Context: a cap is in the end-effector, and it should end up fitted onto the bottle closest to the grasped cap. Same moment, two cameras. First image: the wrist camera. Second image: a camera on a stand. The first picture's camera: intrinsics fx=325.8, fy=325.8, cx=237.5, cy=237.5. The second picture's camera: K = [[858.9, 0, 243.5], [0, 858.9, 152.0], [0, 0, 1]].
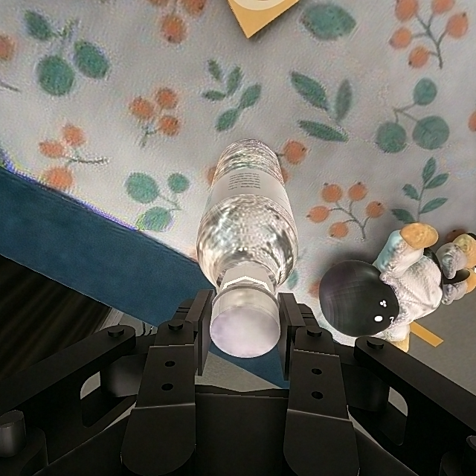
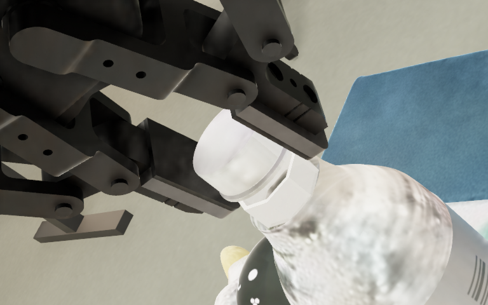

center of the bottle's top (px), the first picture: [246, 299]
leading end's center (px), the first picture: [245, 311]
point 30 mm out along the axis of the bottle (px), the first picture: [245, 349]
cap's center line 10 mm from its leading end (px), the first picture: [244, 326]
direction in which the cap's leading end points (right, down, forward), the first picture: [0.04, -0.47, 0.88]
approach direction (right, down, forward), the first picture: [0.03, -0.47, 0.88]
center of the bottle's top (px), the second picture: [264, 174]
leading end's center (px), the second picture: [256, 159]
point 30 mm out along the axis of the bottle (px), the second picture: [194, 119]
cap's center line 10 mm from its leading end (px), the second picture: [234, 141]
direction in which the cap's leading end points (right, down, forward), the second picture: [0.69, 0.56, 0.46]
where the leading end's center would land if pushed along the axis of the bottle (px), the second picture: [265, 166]
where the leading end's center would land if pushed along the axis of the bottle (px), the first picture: [245, 305]
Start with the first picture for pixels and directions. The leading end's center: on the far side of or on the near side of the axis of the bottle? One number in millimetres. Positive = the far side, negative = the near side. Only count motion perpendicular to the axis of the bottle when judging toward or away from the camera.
+3.8
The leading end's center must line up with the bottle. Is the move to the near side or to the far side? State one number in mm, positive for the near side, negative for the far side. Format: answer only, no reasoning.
+3.8
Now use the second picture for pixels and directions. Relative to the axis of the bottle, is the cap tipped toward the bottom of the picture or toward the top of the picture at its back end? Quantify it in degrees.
up, 1°
